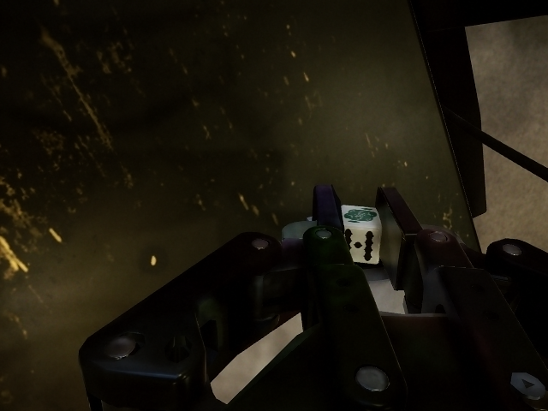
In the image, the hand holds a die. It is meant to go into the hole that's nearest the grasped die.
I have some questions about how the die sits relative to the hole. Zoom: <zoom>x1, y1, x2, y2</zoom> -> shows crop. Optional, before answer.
<zoom>300, 190, 430, 320</zoom>
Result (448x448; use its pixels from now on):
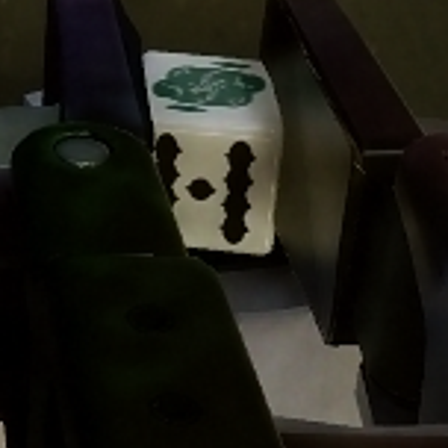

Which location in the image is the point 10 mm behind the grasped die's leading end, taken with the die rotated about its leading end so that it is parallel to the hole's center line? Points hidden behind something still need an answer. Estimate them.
(205, 127)

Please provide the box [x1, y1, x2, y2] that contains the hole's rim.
[101, 199, 299, 271]

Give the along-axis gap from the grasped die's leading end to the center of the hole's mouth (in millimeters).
4.6

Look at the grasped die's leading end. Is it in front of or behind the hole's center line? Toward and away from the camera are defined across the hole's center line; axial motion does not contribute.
in front

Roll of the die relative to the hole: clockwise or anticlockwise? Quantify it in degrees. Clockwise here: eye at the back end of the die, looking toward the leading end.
26° clockwise

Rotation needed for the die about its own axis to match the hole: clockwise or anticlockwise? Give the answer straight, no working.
anticlockwise

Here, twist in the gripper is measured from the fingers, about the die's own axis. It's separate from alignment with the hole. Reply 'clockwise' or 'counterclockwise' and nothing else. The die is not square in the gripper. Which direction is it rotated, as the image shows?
clockwise

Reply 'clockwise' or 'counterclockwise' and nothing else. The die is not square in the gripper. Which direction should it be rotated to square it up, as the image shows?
counterclockwise

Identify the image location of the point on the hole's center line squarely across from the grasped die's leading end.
(199, 196)

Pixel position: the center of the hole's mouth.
(197, 233)

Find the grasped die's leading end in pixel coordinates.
(199, 212)

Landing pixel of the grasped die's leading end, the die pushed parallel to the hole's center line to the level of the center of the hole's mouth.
(197, 249)

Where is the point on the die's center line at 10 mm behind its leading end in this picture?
(207, 134)

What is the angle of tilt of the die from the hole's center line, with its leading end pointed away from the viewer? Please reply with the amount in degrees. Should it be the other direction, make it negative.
10

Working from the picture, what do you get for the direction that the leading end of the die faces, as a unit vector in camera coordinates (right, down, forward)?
[0.01, 0.89, 0.46]
